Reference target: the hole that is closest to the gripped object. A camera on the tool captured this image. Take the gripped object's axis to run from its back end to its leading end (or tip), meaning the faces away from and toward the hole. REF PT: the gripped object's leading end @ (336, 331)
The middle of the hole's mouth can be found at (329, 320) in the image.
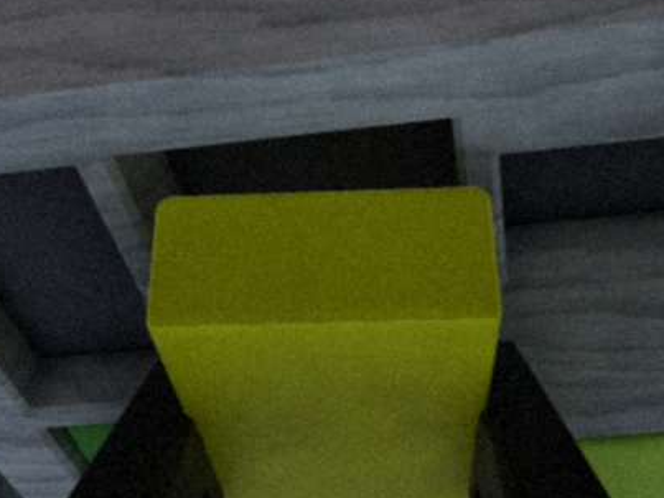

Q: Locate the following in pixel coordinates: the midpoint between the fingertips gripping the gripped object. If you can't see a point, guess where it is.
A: (341, 382)
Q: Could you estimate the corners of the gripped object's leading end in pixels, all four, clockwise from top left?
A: (154, 191), (490, 179), (460, 427), (236, 431)
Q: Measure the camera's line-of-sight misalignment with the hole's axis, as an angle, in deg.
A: 58
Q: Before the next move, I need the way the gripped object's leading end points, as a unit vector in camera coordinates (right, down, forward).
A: [0.01, -0.83, 0.55]
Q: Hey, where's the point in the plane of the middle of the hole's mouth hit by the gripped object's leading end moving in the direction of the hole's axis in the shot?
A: (336, 305)
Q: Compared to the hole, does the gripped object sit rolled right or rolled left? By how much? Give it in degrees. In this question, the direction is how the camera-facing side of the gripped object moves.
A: 6 degrees right
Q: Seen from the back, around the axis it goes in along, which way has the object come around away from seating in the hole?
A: Clockwise
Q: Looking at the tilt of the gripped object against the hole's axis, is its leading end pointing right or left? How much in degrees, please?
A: 0 degrees
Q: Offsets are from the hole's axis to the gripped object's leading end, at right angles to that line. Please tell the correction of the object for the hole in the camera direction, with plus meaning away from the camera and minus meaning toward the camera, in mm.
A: +3.0 mm
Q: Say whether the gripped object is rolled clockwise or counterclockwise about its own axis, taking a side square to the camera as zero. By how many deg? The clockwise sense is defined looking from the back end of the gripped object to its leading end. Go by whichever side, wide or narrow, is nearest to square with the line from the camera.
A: 2 degrees counterclockwise
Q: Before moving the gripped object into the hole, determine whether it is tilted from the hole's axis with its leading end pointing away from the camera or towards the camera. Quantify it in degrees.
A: 6 degrees towards
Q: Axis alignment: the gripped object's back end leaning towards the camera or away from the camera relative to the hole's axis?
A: away
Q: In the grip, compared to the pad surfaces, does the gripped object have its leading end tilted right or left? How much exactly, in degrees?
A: 0 degrees
